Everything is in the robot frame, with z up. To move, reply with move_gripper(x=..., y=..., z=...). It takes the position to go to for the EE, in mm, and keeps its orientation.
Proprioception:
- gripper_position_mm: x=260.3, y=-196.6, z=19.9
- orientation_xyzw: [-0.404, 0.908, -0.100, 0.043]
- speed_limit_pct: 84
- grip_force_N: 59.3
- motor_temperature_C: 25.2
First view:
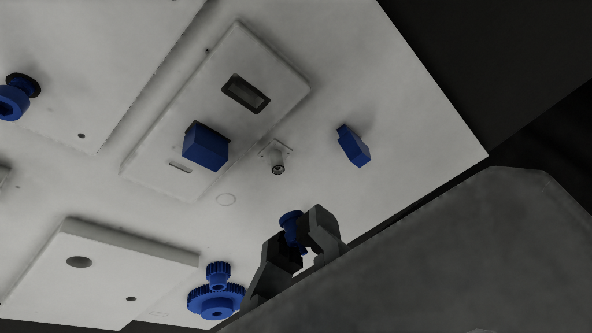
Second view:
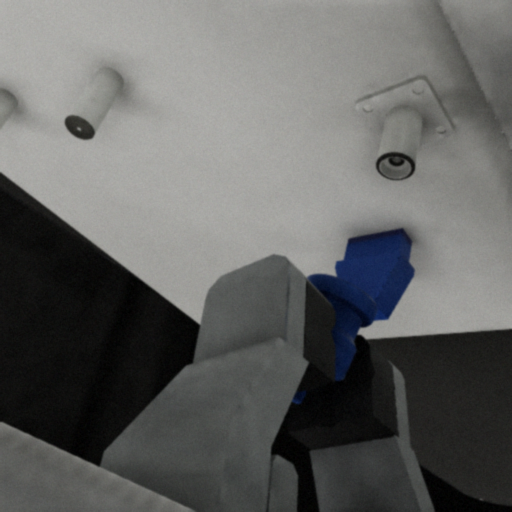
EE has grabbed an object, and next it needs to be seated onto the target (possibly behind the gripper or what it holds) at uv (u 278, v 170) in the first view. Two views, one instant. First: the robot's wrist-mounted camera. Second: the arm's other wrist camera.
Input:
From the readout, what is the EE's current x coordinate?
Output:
260.3

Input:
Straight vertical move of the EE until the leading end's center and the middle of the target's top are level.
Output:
move_gripper(x=260.3, y=-196.6, z=-12.7)

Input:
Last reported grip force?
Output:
59.3 N
